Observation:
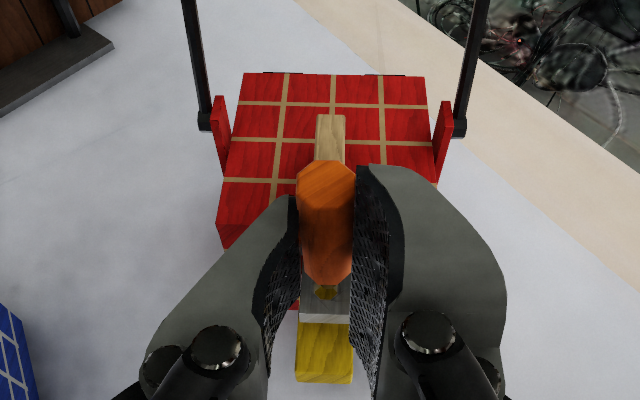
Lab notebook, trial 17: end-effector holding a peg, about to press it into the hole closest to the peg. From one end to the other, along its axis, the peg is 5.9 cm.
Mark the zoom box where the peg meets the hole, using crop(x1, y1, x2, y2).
crop(270, 230, 380, 340)
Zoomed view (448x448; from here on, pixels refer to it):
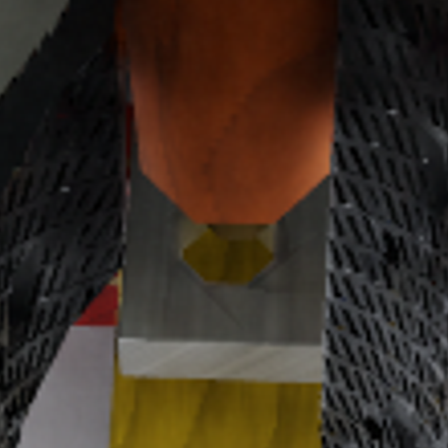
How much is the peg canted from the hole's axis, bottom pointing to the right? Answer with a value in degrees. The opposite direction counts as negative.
1
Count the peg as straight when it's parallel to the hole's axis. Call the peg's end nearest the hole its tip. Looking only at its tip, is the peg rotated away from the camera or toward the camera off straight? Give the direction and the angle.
Away from the camera, 5°
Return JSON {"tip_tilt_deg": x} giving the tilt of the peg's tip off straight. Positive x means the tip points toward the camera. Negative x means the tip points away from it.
{"tip_tilt_deg": -5}
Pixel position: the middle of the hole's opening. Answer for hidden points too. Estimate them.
(228, 234)
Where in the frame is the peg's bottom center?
(237, 220)
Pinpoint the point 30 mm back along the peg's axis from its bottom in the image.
(233, 47)
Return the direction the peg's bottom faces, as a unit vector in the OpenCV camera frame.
[0.02, 0.51, 0.86]
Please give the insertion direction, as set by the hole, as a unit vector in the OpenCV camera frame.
[0.01, 0.59, 0.81]
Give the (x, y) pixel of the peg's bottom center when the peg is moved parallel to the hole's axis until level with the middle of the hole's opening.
(237, 234)
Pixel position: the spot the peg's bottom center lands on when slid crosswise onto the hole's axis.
(228, 220)
